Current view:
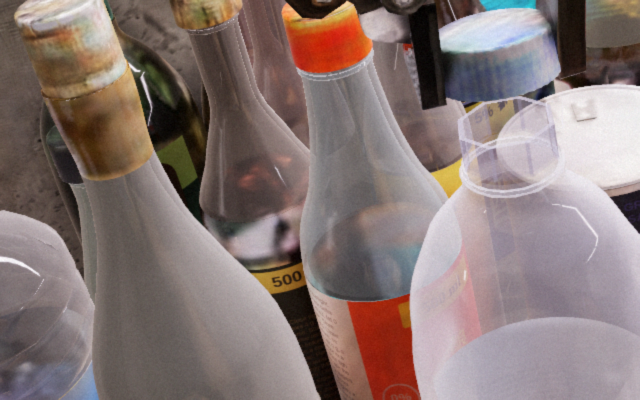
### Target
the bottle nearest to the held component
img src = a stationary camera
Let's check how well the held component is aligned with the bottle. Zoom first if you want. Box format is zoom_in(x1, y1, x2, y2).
zoom_in(370, 0, 590, 220)
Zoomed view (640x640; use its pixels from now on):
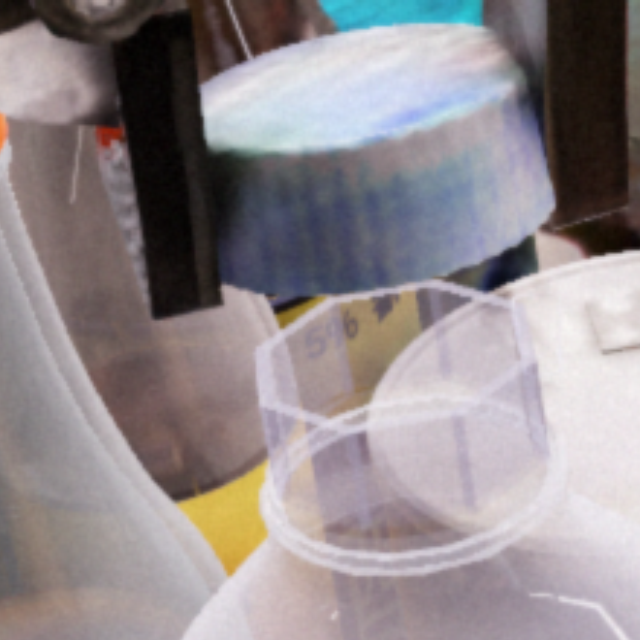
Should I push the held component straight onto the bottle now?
Not yet. Swing the held component's rear end 7° nearer to the camera, pivoting on its bottom. Then push it straight on.
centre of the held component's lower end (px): (376, 226)
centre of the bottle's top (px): (392, 354)
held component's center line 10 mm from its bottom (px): (358, 124)
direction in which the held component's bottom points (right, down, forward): [0.22, 0.88, 0.42]
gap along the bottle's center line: 13.8 mm
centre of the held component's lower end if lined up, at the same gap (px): (372, 227)
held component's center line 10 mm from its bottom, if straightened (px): (360, 129)
